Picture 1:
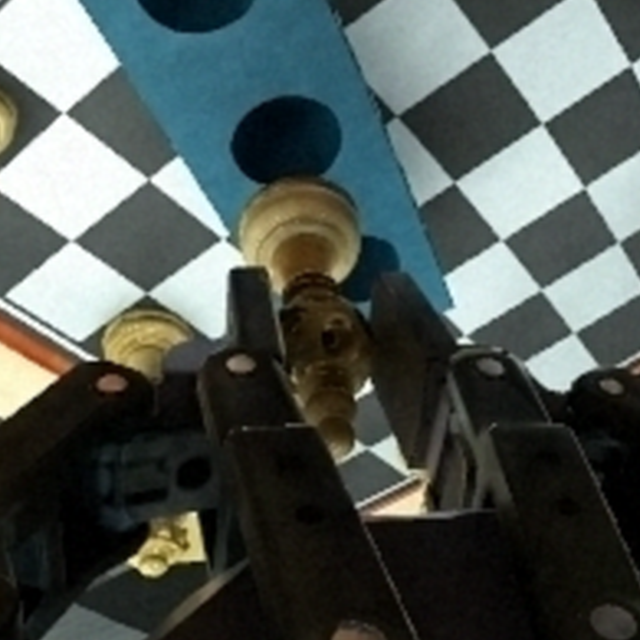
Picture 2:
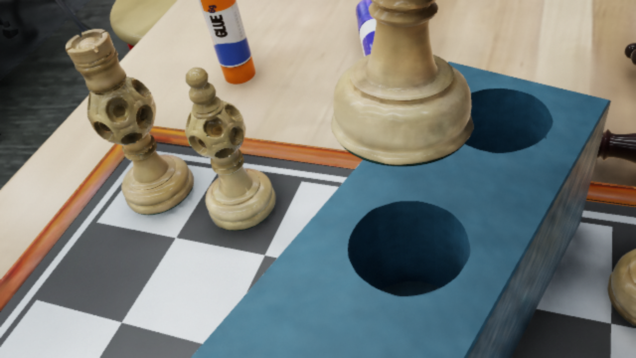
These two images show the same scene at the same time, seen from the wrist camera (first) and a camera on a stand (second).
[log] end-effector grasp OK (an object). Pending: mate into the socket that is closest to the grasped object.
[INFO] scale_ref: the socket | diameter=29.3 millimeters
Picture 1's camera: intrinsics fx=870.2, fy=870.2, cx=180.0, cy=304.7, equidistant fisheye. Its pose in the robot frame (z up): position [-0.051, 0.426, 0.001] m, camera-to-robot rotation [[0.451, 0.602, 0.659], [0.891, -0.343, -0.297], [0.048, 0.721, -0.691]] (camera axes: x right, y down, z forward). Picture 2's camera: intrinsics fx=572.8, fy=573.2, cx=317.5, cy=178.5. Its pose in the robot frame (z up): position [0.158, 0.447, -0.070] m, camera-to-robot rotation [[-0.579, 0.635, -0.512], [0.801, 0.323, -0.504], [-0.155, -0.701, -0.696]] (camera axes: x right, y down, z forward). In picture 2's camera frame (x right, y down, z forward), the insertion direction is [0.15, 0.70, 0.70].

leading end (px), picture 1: [299, 227]
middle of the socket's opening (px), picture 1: [287, 143]
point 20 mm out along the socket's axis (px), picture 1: [298, 190]
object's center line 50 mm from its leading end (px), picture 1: [327, 379]
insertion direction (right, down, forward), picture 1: [-0.05, -0.72, 0.69]
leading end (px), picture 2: [401, 126]
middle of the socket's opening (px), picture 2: [407, 244]
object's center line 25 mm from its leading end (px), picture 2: [404, 9]
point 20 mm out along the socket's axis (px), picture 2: [403, 188]
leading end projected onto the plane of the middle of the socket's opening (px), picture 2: [408, 235]
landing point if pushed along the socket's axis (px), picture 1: [278, 137]
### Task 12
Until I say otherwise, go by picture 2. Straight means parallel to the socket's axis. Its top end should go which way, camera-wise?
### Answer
Toward the camera.
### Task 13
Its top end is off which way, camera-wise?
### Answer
Away from the camera.
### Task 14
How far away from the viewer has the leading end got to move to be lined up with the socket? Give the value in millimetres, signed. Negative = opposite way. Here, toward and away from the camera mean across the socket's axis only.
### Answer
-3.0
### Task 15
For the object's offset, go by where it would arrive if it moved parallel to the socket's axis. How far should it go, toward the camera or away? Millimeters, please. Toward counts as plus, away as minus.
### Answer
+3.0 mm
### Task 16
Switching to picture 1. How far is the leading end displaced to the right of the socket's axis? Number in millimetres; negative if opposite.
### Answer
-1.9
